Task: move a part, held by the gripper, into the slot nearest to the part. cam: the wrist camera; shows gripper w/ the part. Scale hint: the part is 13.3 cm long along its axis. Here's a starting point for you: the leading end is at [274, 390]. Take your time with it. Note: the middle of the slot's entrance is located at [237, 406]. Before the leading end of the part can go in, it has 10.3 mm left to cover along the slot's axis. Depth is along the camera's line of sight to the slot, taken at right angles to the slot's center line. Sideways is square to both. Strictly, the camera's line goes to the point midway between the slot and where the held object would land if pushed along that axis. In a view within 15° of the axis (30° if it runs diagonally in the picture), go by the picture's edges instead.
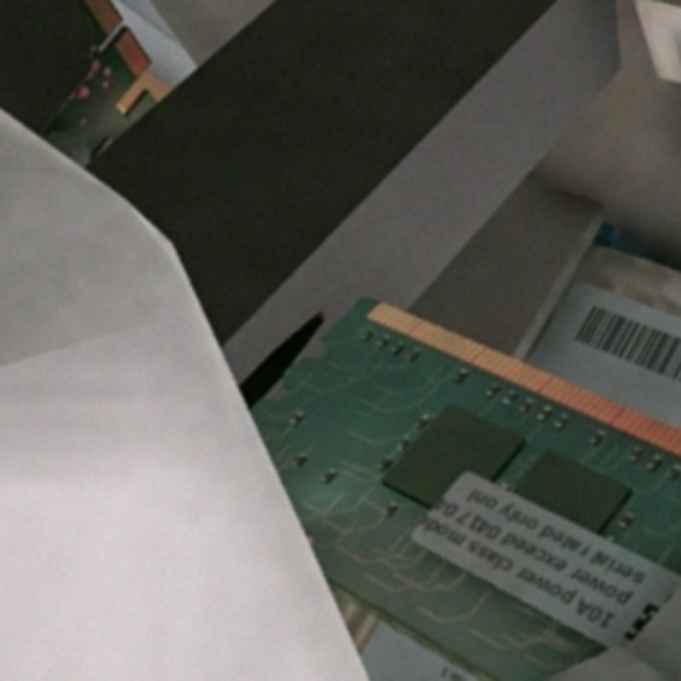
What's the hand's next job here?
Tilt the part's back end 4° away from the viewer, pivoting on its leading end. Move the part 3 mm toward the bottom of the picture and 10 mm away from the viewer. Then push it straight in.
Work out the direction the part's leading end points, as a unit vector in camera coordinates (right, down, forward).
[-0.76, -0.30, 0.57]
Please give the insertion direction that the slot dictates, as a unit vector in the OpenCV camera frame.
[-0.80, -0.31, 0.51]
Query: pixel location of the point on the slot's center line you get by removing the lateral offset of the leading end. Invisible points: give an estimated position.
[305, 440]
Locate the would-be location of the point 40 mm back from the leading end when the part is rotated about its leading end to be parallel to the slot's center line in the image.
[601, 549]
